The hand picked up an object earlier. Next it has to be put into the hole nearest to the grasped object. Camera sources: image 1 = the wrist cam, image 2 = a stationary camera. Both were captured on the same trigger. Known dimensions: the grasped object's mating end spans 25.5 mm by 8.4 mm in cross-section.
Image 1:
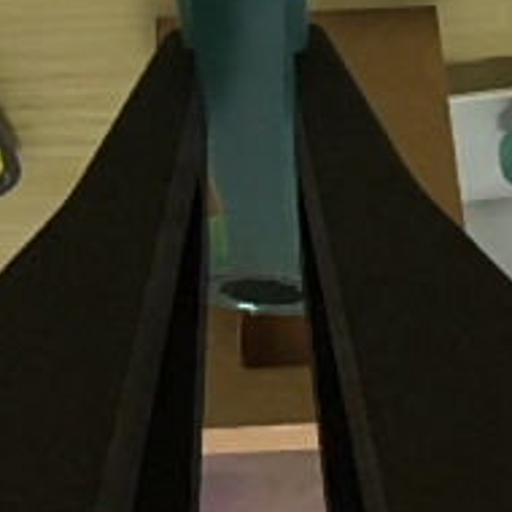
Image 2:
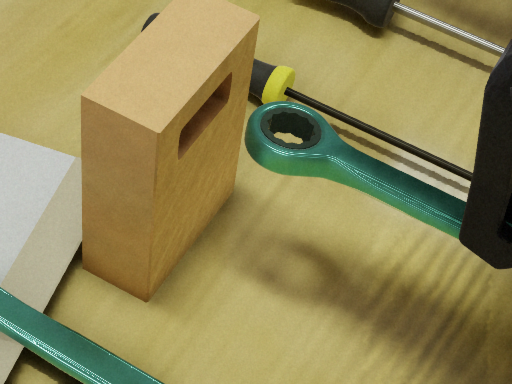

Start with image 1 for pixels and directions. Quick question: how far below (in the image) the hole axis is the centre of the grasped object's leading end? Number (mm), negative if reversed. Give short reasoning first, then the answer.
Leading end at [266, 290], hole at [324, 327]
Gap along the axis ≈ 10.1 mm
Pushed straight in, it lands at [267, 306]
Its miss has a component of 20.7 px toward the top of the picture
Scale that way ≈ 5.72 px/mm
Offset = 20.7 / 5.72 = 3.6 mm
Final answer: -3.6
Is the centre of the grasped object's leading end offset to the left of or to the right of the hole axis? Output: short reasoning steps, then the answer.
Leading end at [266, 290], hole at [324, 327]
Gap along the axis ≈ 10.1 mm
Pushed straight in, it lands at [267, 306]
Its miss has a component of 56.2 px to the left
Scale that way ≈ 5.74 px/mm
Offset = 56.2 / 5.74 = 9.8 mm
Final answer: Left
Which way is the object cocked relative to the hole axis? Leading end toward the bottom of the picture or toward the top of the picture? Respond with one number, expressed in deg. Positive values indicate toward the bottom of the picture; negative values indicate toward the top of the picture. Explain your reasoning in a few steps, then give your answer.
Leading end at [266, 290]
50 mm back along its center line: [257, 177]
If it were straight, that would be at [259, 179]
The difference has a component of 1.9 px toward the top of the picture
At about 7.37 px/mm, that's 1.9 / 7.37 = 0.3 mm
Its tail end leans asin(0.3 / 50) = 0° that way
Final answer: 0
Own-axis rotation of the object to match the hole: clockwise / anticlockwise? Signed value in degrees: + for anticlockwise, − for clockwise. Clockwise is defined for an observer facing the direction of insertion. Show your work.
Across its leading end, its midline runs from [231, 287] to [302, 293]
Matched to the hole, that would run from [231, 292] to [302, 288]
So it's rolled about 8° clockwise
Final answer: 8
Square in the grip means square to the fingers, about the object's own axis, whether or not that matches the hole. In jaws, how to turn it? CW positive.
-8°
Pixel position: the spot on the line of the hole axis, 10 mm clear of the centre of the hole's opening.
[325, 312]
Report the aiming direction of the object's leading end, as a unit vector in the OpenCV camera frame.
[0.01, 0.48, 0.88]
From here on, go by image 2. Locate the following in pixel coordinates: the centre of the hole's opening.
[205, 115]
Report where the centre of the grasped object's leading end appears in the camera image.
[250, 119]
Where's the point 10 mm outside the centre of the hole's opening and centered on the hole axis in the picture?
[235, 129]
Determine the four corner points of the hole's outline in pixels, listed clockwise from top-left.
[233, 69], [229, 100], [176, 162], [179, 131]
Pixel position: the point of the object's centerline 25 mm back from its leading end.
[325, 155]
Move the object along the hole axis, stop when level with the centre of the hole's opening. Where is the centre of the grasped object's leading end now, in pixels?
[220, 105]
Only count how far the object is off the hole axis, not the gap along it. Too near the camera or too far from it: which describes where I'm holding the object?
Too far from it.
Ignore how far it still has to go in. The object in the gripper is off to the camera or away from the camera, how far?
Away from the camera, 9.4 mm.
